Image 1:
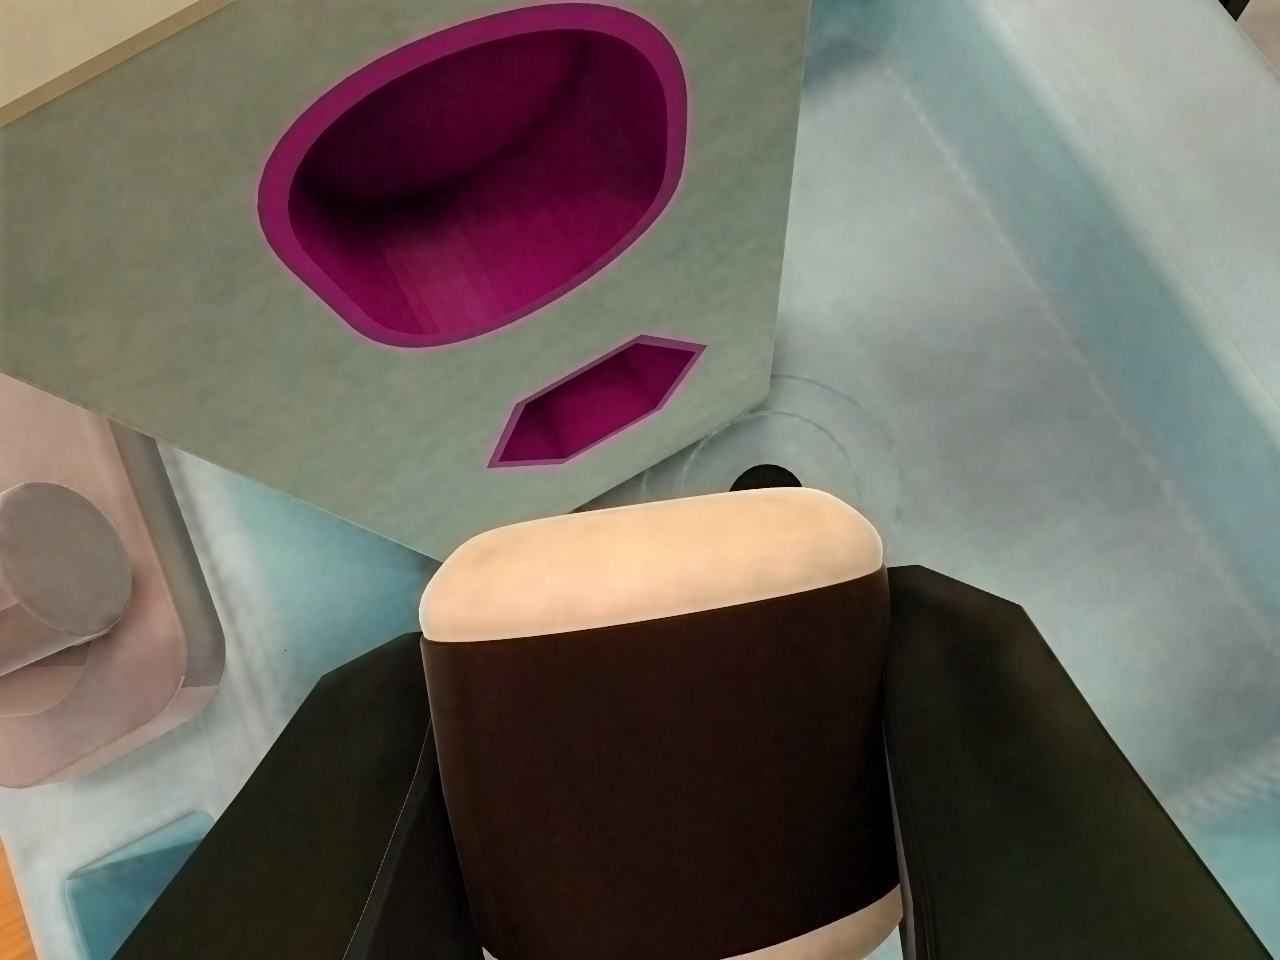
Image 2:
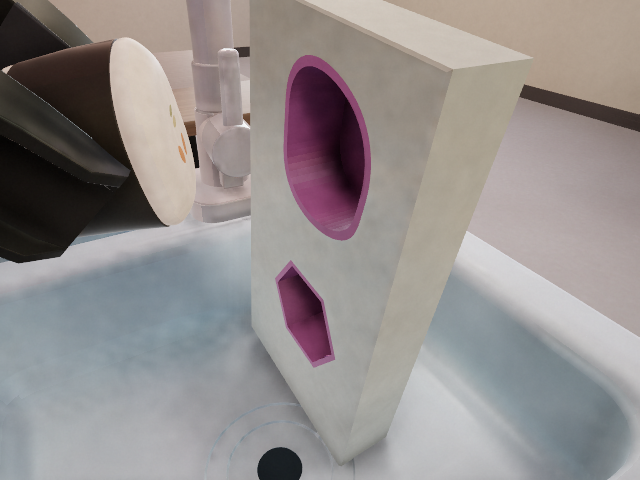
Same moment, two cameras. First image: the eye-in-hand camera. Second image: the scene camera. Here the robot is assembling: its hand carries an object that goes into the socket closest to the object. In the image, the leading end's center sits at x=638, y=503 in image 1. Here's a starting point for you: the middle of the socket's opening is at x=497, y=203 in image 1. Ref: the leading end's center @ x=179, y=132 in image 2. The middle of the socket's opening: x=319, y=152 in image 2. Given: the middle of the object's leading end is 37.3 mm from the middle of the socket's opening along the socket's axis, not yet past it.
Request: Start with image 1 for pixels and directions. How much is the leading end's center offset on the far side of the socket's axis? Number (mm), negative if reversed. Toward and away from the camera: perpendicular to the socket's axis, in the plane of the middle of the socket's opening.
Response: -11.5

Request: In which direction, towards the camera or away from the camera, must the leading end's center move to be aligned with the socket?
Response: Away

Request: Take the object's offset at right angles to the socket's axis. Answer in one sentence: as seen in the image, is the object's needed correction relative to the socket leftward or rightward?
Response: Its needed correction is rightward.

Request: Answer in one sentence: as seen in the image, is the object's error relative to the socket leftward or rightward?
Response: Its error is leftward.

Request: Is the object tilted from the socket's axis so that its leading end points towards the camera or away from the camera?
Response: Towards

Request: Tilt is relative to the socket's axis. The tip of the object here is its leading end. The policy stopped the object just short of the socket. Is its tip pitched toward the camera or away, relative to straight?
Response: Its tip is pitched toward the camera.

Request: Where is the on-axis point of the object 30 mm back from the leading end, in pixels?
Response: x=692, y=883

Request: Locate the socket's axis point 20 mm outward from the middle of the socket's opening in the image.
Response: x=587, y=362

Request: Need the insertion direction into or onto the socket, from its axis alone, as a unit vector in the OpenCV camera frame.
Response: [-0.48, -0.84, 0.25]

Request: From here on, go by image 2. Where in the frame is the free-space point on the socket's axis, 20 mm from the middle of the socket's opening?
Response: x=253, y=167

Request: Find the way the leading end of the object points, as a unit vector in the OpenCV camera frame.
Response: [0.98, -0.20, 0.07]

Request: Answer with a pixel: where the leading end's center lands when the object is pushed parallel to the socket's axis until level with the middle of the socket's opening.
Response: x=318, y=109

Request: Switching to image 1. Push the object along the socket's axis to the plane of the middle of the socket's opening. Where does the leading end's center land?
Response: x=440, y=149

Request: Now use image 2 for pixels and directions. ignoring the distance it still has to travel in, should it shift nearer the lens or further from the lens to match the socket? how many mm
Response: further from the lens, 3.6 mm

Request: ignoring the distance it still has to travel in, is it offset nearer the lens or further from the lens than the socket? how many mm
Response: nearer the lens, 3.6 mm

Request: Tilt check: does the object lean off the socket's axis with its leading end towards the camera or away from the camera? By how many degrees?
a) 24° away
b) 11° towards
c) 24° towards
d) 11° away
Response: c
